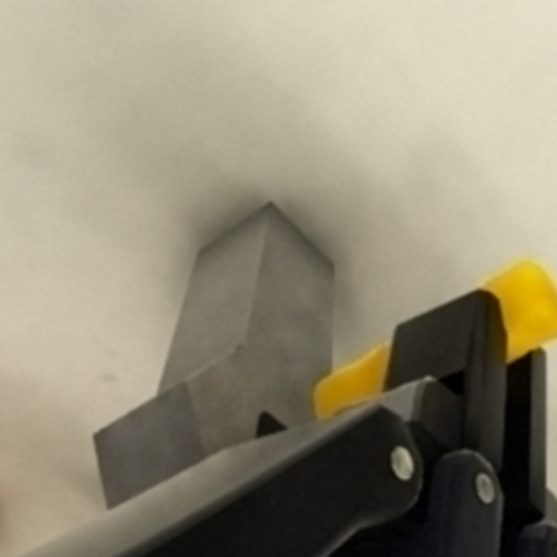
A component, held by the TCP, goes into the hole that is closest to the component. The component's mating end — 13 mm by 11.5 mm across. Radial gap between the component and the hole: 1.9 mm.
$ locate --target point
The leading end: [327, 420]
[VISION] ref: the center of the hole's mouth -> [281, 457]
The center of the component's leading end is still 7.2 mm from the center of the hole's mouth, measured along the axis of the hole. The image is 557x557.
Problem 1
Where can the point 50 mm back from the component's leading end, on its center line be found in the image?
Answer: [546, 295]
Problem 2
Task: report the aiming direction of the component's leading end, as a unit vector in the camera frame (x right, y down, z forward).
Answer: [-0.79, 0.54, 0.29]
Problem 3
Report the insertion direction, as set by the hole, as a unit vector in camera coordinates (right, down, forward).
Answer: [-0.80, 0.52, 0.31]
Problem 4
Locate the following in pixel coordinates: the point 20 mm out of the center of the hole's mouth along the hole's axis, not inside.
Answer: [364, 415]
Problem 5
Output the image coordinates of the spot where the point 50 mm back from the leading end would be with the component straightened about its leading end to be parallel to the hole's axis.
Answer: [547, 299]
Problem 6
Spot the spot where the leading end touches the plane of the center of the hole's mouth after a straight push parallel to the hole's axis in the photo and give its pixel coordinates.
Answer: [300, 434]
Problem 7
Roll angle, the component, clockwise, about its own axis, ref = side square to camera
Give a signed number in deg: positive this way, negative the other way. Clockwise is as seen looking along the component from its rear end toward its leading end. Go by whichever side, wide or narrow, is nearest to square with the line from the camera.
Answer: 34
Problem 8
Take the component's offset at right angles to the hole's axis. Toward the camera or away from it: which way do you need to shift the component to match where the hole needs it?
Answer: Toward
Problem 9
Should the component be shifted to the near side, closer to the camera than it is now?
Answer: Yes
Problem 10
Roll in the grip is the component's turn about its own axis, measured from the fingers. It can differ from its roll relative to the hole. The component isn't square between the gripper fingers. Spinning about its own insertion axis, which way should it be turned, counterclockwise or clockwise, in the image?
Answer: clockwise
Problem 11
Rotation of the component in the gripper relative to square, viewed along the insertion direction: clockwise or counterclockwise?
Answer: Counterclockwise
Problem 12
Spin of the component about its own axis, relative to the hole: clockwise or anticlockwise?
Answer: anticlockwise
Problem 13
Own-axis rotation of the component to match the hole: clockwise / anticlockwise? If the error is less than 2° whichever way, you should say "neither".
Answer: clockwise
